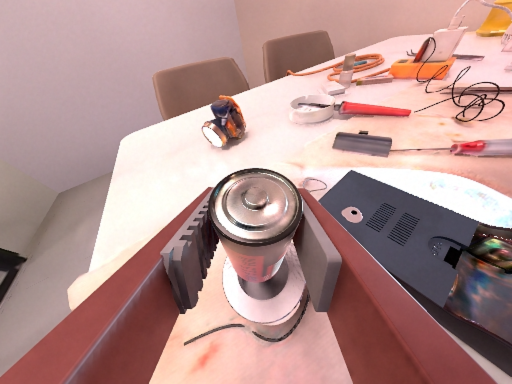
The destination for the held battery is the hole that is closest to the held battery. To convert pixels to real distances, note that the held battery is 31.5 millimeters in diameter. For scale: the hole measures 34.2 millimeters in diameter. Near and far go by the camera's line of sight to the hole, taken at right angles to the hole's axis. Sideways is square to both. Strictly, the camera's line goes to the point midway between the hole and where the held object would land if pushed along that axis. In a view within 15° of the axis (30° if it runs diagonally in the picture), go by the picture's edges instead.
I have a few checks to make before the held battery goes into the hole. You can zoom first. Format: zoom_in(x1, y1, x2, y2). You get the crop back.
zoom_in(170, 150, 330, 310)
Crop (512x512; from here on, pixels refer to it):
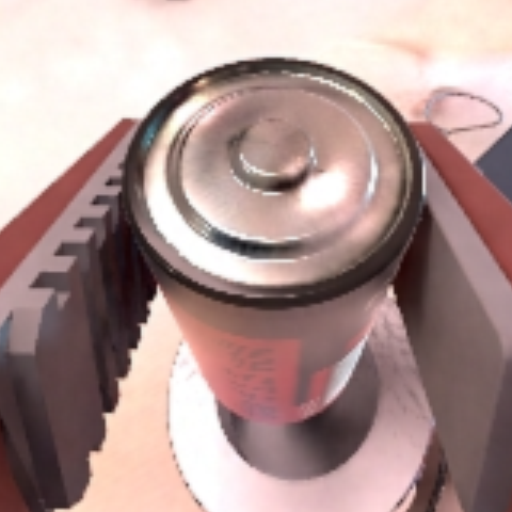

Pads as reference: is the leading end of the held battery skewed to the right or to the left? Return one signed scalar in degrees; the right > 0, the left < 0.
0

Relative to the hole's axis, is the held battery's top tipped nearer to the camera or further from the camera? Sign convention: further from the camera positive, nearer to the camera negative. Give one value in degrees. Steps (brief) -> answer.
Leading end at (276, 332)
50 mm back along its center line: (273, 194)
If it were straight, that would be at (205, 181)
The difference has a component of 37.9 px nearer to the camera
At about 6.66 px/mm, that's 37.9 / 6.66 = 5.7 mm
Its top leans asin(5.7 / 50) = 7° that way, so its leading end points further from the camera
=> -7

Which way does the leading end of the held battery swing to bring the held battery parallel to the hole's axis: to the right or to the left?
Right

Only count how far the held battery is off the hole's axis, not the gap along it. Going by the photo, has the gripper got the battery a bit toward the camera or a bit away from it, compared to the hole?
A bit away from the camera, 5.4 mm.
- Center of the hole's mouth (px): (295, 380)
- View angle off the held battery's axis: 17 degrees
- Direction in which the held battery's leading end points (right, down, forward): [0.01, 0.63, 0.77]
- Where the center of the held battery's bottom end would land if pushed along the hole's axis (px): (286, 354)
